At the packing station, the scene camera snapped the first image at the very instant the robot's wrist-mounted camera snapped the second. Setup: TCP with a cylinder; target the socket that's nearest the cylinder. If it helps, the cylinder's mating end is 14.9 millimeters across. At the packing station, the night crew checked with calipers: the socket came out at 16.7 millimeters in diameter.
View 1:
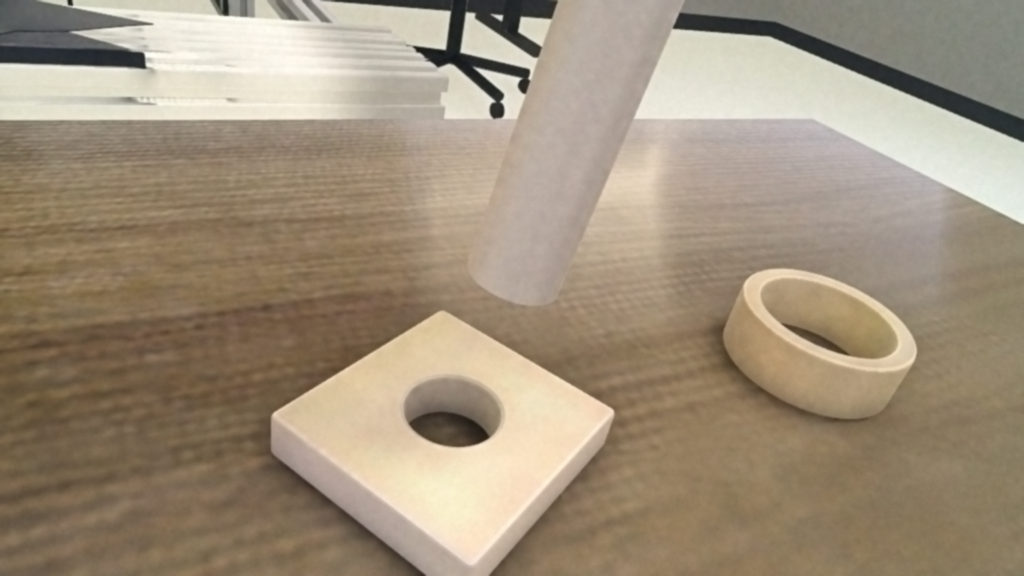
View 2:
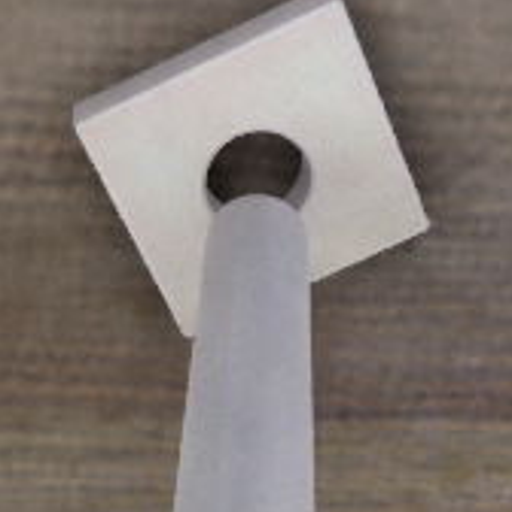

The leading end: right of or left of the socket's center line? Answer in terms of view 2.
Left
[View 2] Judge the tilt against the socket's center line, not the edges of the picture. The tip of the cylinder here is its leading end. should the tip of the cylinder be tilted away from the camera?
no
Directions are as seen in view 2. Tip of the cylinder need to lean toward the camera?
Yes
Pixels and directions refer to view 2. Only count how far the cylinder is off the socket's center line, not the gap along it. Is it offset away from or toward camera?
Toward
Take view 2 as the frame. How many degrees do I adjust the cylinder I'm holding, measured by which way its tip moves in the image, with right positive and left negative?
-8.7°
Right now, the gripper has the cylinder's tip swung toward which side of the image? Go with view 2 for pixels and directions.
Right
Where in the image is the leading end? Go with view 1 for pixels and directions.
(512, 279)
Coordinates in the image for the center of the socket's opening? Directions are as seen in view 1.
(453, 409)
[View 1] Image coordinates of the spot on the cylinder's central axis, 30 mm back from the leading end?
(584, 94)
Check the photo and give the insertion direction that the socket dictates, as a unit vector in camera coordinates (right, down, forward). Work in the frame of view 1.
[-0.18, 0.83, 0.53]
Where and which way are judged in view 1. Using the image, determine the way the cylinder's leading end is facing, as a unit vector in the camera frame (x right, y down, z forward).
[-0.33, 0.83, 0.45]
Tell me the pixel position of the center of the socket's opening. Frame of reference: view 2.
(258, 183)
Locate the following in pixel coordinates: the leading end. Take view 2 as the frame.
(256, 242)
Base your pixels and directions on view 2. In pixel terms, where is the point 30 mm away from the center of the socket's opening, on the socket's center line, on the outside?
(285, 264)
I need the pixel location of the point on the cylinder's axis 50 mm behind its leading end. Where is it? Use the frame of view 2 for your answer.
(243, 418)
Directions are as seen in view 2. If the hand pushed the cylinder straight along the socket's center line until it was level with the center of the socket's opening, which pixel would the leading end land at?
(233, 165)
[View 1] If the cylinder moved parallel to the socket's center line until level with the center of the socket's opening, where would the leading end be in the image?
(482, 415)
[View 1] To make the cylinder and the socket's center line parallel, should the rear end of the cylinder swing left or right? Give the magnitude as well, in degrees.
Left, 8.2 degrees
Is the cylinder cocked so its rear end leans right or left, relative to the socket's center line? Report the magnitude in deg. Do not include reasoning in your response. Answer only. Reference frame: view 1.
Right, 8.2 degrees
